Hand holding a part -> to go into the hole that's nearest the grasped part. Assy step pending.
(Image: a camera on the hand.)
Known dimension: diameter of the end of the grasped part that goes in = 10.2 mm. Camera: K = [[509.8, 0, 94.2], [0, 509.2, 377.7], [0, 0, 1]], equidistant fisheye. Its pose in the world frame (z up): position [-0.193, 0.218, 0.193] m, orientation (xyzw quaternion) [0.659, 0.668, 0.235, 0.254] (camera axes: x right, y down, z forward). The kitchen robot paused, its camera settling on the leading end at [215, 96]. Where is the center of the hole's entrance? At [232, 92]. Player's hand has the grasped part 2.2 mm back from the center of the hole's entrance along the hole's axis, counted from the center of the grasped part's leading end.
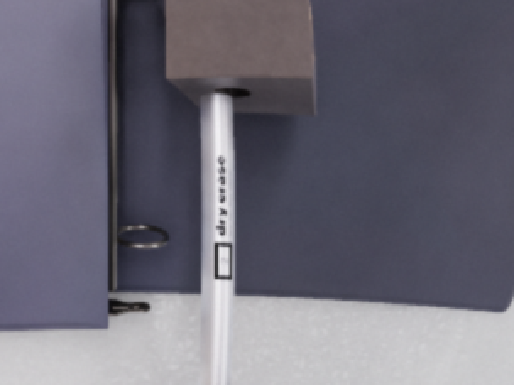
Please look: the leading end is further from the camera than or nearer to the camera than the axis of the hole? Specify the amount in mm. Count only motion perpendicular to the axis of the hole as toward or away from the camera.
Can't tell exactly from this view: probably between 11.0 mm nearer and 1.0 mm nearer. I'd look again from closer, or from another side.
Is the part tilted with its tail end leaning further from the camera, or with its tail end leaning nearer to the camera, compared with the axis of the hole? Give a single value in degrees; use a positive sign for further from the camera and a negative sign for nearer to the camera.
-6
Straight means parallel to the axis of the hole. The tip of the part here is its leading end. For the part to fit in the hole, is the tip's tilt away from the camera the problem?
Yes
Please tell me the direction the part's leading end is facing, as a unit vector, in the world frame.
[-0.88, -0.02, -0.48]
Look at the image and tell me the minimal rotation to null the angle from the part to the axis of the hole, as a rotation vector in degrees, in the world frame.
[0, 6, -1]
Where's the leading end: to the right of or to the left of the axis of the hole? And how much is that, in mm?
5.2 mm left
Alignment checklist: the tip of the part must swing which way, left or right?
right
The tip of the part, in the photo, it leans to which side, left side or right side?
left
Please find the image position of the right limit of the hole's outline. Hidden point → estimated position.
[251, 93]
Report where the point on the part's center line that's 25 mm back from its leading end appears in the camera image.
[217, 170]
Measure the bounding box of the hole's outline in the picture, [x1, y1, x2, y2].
[213, 87, 251, 97]
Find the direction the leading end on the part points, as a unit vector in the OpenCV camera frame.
[0.00, -0.98, -0.20]
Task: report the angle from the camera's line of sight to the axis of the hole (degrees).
75
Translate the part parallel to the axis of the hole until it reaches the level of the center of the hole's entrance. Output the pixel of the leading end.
[215, 90]
